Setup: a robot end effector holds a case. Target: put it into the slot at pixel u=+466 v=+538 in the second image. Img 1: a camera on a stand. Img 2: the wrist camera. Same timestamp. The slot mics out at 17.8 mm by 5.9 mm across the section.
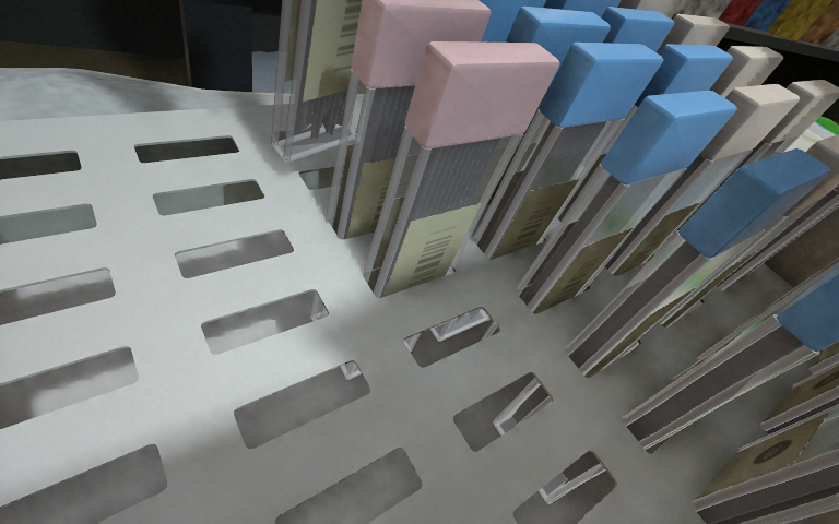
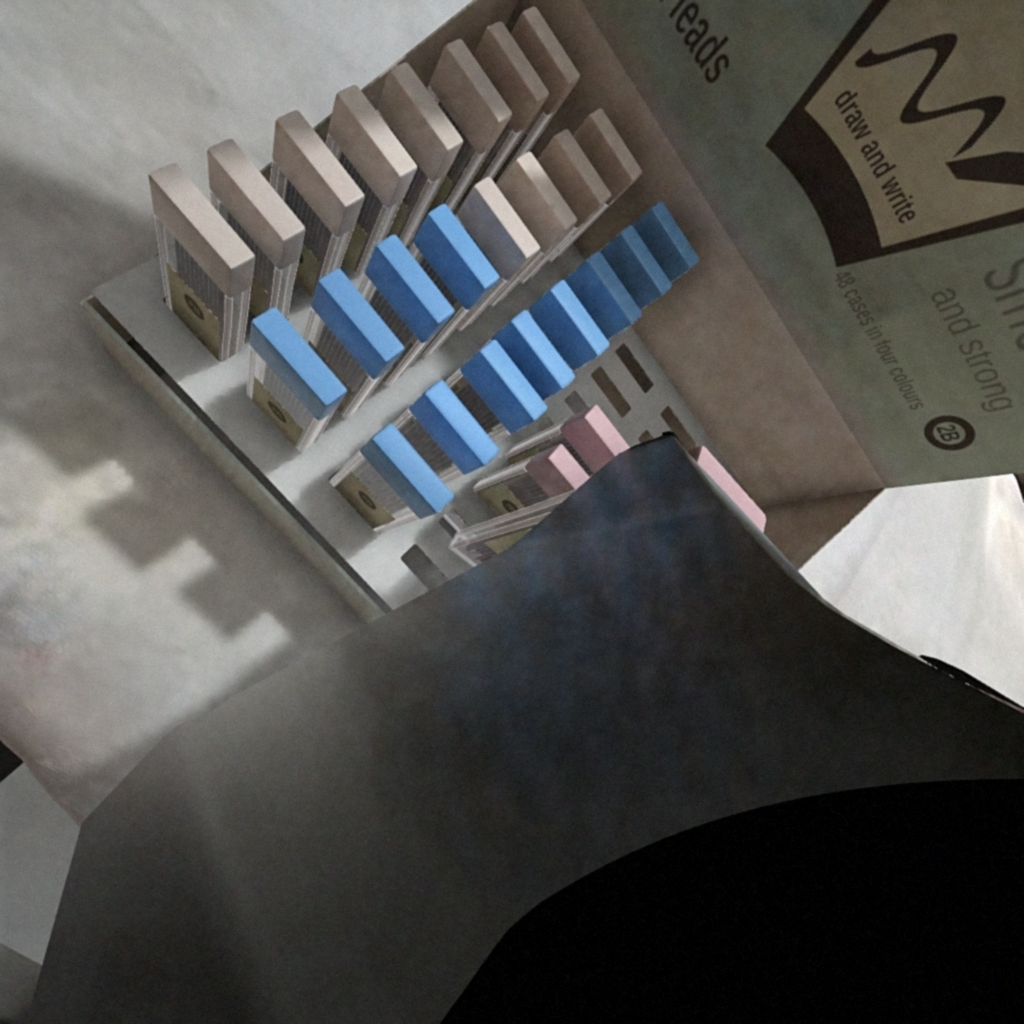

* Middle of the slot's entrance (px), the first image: (342, 174)
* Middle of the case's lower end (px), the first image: (317, 142)
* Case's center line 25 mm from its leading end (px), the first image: (340, 24)
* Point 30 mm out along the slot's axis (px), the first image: (369, 28)
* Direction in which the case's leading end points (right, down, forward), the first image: [-0.33, 0.50, 0.80]
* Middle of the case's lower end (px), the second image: (477, 559)
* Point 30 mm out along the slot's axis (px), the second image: (519, 527)
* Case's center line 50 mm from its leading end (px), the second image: (621, 522)
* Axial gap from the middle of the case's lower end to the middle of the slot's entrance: 6.1 mm
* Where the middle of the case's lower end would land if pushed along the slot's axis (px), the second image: (468, 560)
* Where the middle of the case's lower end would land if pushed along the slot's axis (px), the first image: (314, 166)
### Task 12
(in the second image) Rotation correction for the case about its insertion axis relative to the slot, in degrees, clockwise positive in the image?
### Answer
+12
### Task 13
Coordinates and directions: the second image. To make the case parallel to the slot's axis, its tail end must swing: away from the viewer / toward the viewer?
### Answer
Toward
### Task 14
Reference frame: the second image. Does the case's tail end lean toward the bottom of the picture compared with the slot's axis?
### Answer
No
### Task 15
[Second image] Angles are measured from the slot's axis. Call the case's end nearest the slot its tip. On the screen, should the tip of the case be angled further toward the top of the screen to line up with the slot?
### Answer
Yes
